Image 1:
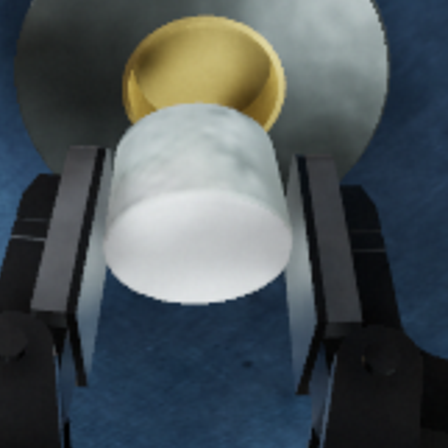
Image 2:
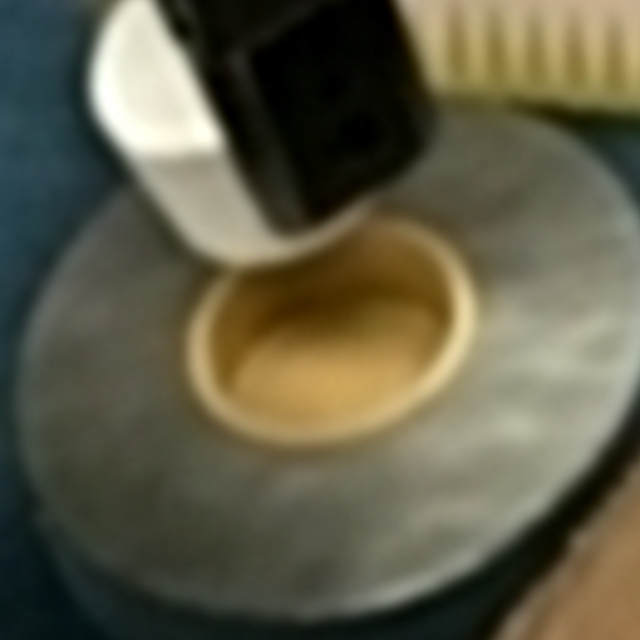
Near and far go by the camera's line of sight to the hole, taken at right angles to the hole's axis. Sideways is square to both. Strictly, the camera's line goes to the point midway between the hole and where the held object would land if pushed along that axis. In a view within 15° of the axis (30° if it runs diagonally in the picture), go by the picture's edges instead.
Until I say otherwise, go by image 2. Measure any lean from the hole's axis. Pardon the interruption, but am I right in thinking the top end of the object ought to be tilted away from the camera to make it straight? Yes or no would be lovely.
Yes
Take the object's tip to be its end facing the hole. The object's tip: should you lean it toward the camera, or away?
toward
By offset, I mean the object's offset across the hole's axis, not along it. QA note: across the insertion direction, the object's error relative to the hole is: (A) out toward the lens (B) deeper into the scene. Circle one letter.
B
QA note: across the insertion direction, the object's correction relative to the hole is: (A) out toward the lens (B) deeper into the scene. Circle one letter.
A
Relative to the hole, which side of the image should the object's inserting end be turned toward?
Left
